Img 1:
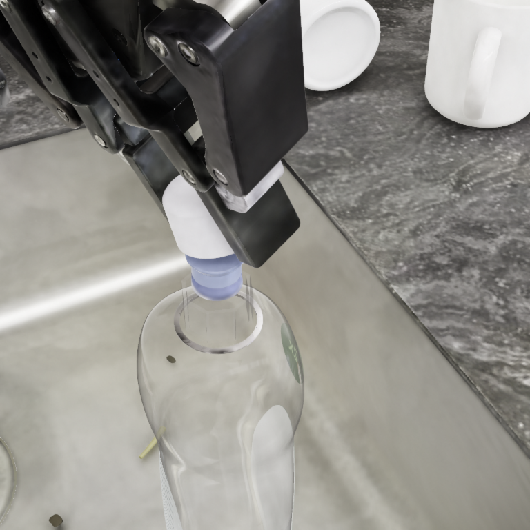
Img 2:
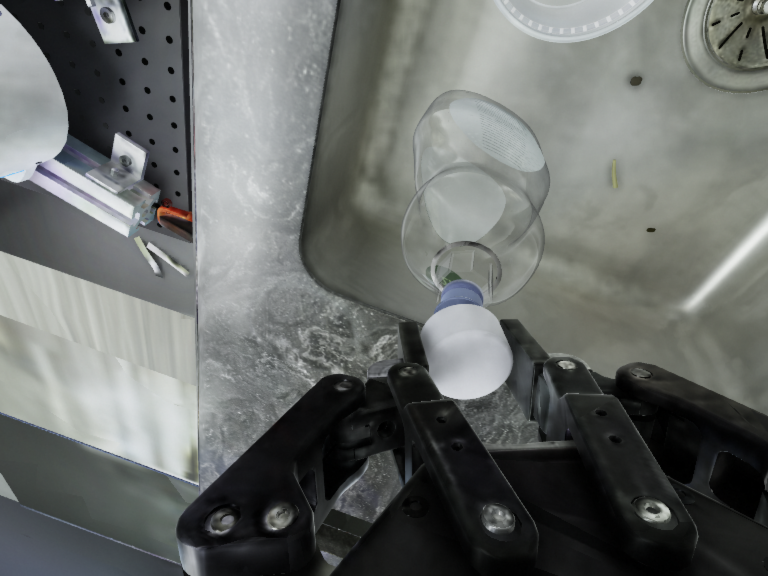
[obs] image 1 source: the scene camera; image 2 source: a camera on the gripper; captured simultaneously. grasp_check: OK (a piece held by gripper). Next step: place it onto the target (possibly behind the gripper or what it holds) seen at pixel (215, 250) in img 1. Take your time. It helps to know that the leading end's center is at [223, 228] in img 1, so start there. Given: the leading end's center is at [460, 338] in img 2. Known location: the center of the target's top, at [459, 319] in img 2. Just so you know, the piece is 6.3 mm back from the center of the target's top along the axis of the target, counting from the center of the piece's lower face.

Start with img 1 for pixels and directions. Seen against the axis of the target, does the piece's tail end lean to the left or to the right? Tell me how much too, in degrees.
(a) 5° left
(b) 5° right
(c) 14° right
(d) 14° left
d
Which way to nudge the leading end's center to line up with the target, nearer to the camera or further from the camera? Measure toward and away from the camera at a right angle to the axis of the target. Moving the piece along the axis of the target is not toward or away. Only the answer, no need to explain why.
nearer
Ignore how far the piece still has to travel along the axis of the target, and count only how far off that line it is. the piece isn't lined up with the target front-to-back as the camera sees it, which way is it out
back, away from the camera
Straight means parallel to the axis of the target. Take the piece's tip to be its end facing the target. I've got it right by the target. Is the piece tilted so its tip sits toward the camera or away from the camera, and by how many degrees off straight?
Tip toward the camera, 8°
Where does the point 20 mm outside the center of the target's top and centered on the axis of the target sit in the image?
[214, 204]
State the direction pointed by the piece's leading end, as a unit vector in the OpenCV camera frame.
[0.25, 0.77, 0.59]
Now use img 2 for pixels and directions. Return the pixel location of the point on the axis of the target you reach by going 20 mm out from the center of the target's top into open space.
[454, 354]
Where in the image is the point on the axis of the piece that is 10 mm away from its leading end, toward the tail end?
[465, 354]
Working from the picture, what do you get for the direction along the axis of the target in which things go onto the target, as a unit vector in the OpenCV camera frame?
[0.22, -0.58, 0.78]
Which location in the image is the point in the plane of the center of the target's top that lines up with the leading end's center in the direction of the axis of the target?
[461, 327]
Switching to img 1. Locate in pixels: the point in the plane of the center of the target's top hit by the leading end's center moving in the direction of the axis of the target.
[223, 242]
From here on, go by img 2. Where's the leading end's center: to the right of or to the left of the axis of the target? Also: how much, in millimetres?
right, 1.2 mm
